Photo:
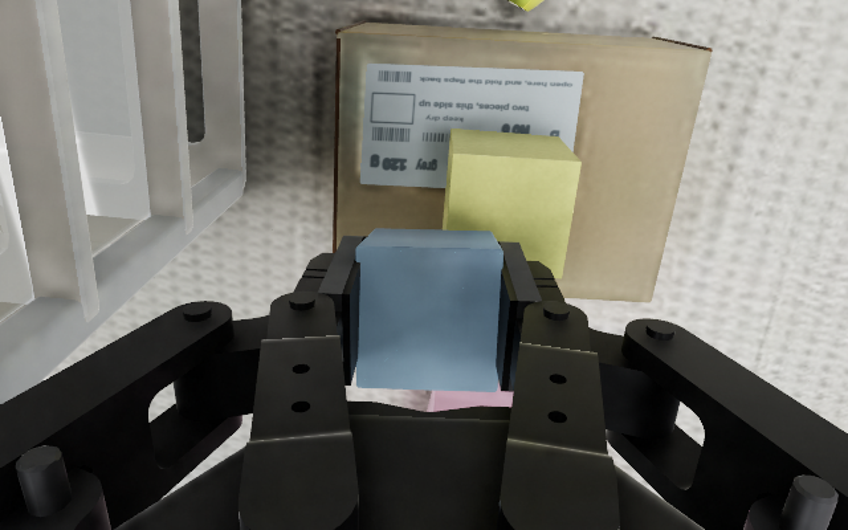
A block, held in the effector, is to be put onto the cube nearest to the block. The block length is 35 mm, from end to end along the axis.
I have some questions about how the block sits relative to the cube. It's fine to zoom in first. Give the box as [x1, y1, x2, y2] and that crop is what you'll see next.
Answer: [240, 10, 670, 440]
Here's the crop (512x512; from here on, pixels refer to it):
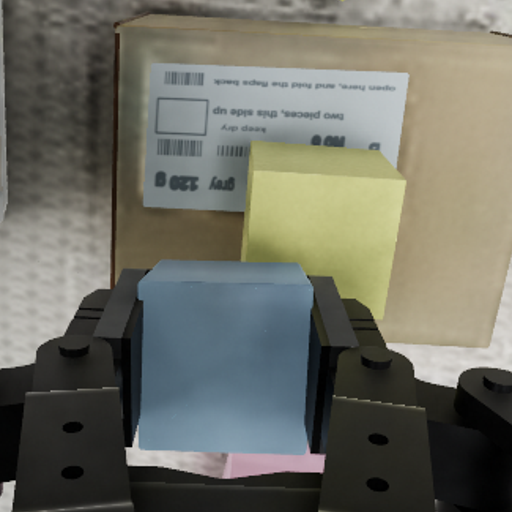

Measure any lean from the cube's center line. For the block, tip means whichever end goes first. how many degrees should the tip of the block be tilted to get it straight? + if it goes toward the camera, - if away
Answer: +13°

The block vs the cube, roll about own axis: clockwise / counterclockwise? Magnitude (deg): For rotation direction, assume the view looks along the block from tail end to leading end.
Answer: Counterclockwise, 3°

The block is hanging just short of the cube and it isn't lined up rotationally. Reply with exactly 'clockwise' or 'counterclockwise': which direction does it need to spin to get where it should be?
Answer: clockwise

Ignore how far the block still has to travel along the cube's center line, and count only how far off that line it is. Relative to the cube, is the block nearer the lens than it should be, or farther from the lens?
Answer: Farther

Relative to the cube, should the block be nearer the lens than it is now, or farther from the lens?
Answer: Nearer
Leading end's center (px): (228, 331)
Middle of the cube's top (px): (320, 247)
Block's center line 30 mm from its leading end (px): (224, 362)
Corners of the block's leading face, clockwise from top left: (159, 259), (300, 262), (294, 401), (158, 397)
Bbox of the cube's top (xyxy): [240, 168, 407, 321]
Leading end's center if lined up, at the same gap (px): (322, 255)
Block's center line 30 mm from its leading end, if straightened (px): (223, 395)
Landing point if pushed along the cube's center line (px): (228, 321)
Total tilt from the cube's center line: 13°
